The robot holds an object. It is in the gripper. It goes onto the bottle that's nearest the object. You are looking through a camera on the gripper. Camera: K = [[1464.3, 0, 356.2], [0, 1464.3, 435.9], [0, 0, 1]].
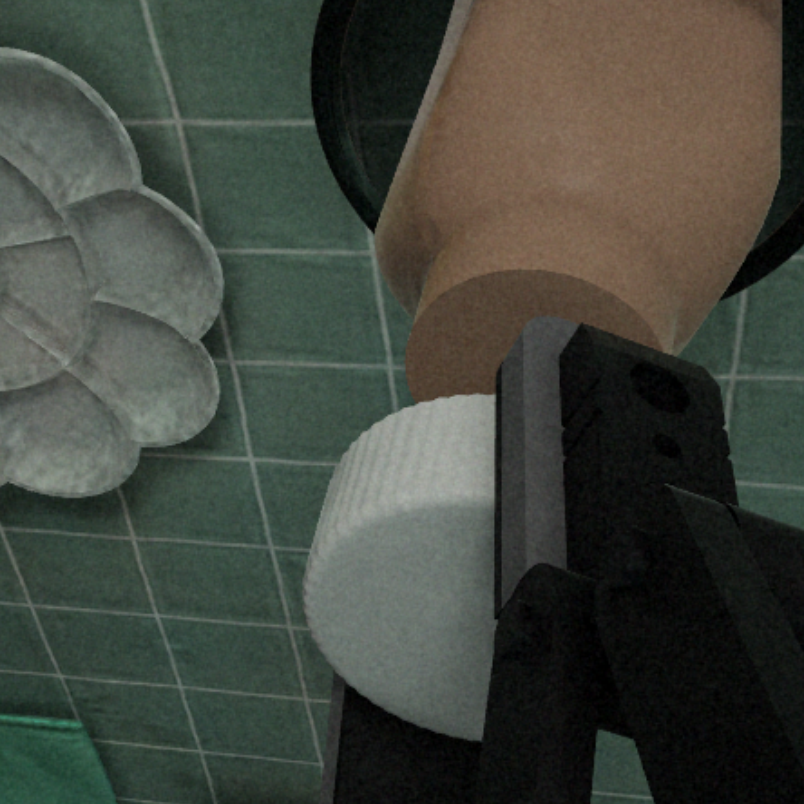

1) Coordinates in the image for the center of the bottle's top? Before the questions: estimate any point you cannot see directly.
(534, 378)
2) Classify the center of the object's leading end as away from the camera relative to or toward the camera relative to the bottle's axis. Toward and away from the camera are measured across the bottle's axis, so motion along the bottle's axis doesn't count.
toward
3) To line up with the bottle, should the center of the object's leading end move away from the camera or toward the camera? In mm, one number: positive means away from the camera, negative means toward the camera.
2.1
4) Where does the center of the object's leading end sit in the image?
(501, 529)
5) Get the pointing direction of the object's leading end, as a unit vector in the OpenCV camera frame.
[0.20, -0.65, 0.73]
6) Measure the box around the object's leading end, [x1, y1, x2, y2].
[328, 392, 683, 647]
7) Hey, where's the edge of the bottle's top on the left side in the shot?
(403, 353)
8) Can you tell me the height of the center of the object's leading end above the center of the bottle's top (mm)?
30.0 mm
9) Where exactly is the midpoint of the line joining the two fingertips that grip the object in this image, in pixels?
(508, 529)
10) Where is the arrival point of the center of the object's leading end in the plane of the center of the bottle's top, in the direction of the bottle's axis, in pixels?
(533, 365)
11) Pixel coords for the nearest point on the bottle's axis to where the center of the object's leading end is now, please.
(502, 543)
